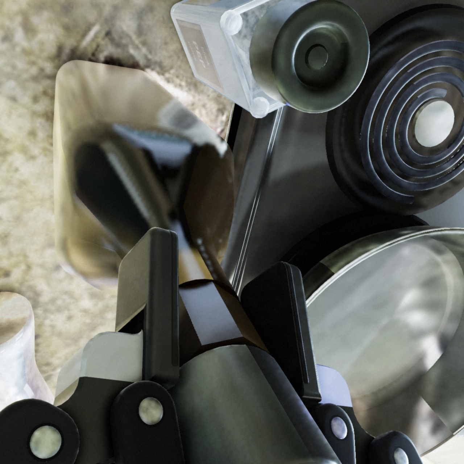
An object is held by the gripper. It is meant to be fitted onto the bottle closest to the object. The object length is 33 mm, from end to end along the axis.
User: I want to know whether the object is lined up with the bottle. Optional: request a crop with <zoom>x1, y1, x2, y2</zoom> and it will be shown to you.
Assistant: <zoom>100, 254, 310, 464</zoom>
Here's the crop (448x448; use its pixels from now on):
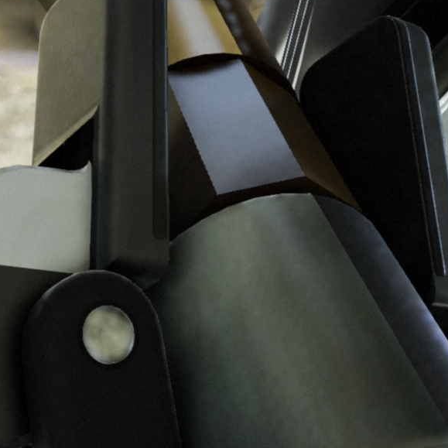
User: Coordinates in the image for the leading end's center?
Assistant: (253, 299)
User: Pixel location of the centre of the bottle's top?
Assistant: (263, 270)
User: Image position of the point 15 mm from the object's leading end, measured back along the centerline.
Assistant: (303, 409)
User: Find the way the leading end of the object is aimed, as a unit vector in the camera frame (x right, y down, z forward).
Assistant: [-0.35, -0.45, 0.82]
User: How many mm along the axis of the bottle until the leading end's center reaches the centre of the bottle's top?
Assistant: 3.1 mm
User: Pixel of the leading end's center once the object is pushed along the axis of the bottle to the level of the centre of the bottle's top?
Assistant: (245, 279)
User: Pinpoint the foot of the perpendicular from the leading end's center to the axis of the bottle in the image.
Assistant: (271, 289)
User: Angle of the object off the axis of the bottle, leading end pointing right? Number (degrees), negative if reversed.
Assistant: -1
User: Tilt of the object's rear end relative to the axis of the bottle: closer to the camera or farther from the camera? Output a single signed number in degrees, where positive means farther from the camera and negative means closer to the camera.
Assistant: 3
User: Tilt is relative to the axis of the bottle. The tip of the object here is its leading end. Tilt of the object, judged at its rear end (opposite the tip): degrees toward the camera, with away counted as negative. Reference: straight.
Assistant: -3°
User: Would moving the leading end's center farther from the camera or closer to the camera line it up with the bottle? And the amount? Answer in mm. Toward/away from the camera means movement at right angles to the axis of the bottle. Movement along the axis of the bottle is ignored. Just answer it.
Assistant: Closer, 0.2 mm
